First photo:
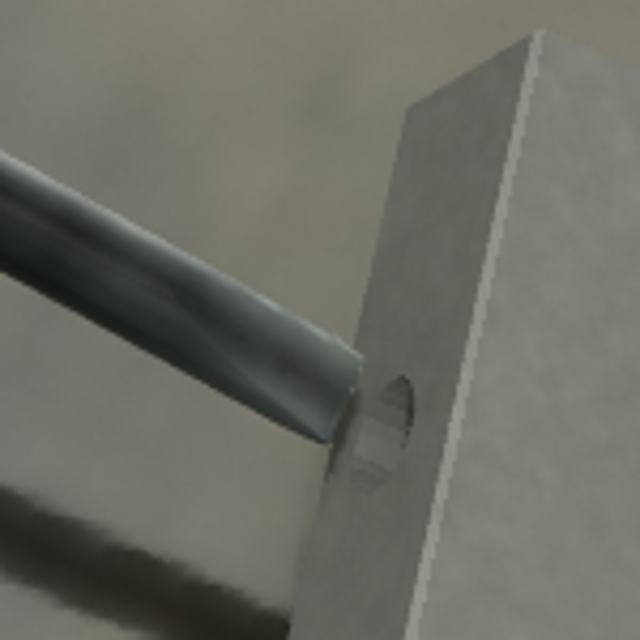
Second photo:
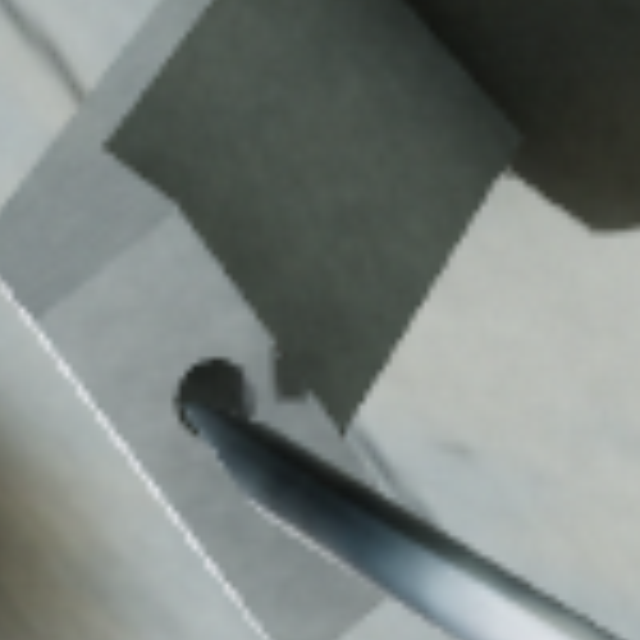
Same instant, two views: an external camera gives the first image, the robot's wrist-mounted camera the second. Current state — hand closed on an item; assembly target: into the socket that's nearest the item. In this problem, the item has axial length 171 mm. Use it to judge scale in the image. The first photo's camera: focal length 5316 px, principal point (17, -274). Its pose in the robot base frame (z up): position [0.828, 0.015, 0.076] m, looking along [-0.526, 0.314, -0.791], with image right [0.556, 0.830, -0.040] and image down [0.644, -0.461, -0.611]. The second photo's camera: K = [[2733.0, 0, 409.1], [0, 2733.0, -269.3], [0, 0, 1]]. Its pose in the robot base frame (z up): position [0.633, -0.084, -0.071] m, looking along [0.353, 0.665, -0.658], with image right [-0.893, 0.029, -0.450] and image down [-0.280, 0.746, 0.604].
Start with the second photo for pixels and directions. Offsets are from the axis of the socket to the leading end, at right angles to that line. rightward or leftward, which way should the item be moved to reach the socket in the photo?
rightward
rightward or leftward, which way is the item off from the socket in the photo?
leftward
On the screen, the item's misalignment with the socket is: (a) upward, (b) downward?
(b) downward
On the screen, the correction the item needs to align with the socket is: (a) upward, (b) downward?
(a) upward
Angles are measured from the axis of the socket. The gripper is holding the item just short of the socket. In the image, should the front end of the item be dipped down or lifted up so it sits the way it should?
down
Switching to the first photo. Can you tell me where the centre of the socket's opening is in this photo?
(383, 436)
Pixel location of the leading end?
(347, 403)
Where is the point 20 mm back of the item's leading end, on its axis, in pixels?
(27, 221)
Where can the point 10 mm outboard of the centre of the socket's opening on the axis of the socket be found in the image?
(225, 370)
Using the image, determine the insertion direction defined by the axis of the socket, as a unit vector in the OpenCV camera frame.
[0.88, 0.39, 0.28]
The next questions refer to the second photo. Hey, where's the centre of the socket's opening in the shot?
(216, 400)
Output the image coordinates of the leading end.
(204, 428)
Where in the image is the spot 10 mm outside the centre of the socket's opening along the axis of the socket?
(244, 429)
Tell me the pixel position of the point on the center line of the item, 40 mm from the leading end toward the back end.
(465, 597)
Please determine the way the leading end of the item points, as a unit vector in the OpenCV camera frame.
[-0.51, -0.07, 0.86]
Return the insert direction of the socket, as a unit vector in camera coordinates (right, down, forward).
[-0.29, 0.01, 0.96]
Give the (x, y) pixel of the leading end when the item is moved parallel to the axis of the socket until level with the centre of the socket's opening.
(195, 417)
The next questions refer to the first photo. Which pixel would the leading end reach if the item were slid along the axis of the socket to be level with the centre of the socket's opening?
(403, 426)
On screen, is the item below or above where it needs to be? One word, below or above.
above
